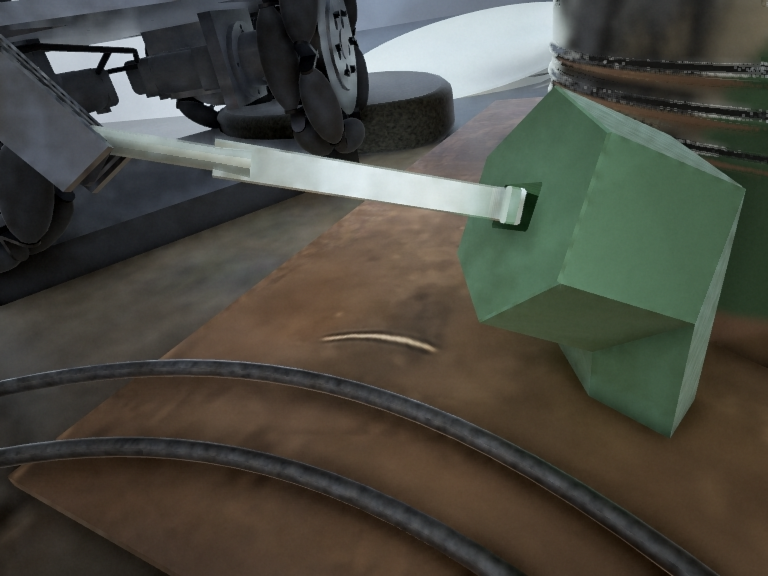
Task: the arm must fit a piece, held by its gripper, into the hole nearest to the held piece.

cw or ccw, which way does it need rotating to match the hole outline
ccw
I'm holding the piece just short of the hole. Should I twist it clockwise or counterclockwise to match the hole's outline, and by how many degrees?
Counterclockwise, 3.3 degrees.
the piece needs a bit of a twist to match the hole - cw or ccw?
ccw
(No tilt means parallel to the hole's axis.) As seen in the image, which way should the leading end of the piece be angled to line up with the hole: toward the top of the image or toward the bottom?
bottom
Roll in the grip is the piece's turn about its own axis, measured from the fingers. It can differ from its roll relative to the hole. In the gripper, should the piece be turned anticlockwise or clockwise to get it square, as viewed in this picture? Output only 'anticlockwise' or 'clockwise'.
anticlockwise
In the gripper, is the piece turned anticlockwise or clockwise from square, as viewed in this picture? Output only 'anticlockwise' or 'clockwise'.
clockwise
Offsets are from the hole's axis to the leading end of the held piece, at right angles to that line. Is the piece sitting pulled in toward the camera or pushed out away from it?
Pulled in toward the camera, 9.1 mm.
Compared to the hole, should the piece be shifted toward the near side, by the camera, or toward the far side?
Toward the far side, 9.1 mm.
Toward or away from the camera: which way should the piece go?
Away from the camera
